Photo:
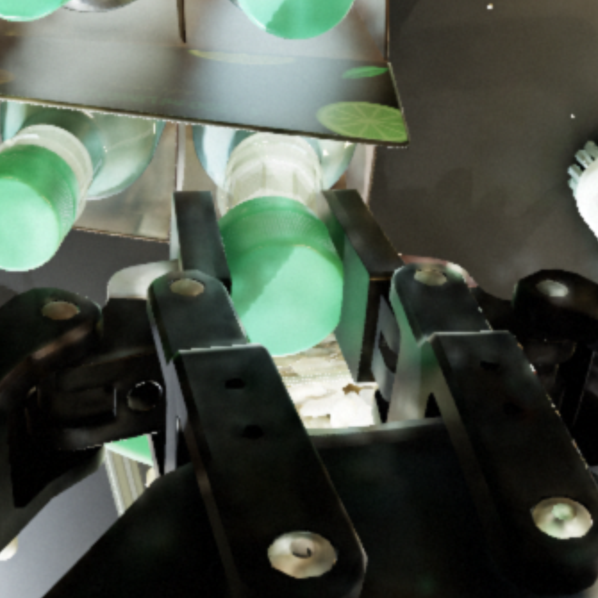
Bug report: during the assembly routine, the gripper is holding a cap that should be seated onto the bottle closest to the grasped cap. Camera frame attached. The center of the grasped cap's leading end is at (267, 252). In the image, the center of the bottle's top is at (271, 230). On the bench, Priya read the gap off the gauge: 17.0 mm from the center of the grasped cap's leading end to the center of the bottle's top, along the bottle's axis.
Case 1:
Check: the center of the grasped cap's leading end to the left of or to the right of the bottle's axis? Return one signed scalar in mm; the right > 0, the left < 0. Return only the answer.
-0.6
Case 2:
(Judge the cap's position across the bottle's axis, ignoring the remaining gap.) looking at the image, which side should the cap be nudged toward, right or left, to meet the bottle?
right
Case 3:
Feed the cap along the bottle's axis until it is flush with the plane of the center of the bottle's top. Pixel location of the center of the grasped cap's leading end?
(269, 216)
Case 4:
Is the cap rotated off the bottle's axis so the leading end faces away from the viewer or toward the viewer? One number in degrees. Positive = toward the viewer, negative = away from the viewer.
-1
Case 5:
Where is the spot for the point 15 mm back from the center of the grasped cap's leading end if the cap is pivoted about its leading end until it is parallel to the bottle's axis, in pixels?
(265, 290)
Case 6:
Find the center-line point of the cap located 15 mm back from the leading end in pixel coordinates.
(278, 288)
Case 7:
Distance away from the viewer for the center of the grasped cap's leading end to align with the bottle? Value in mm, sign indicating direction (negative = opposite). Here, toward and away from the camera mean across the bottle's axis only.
3.2
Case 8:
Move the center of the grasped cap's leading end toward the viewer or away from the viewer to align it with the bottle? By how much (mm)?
Away, 3.2 mm
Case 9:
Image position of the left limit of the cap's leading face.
(205, 254)
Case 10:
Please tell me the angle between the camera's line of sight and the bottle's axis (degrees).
25°
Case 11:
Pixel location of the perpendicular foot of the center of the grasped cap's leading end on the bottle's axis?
(270, 267)
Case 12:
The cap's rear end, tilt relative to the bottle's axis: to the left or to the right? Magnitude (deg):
Right, 9°
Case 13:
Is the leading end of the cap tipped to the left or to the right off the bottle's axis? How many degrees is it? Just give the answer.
Left, 9°
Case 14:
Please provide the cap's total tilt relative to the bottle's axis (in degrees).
9°
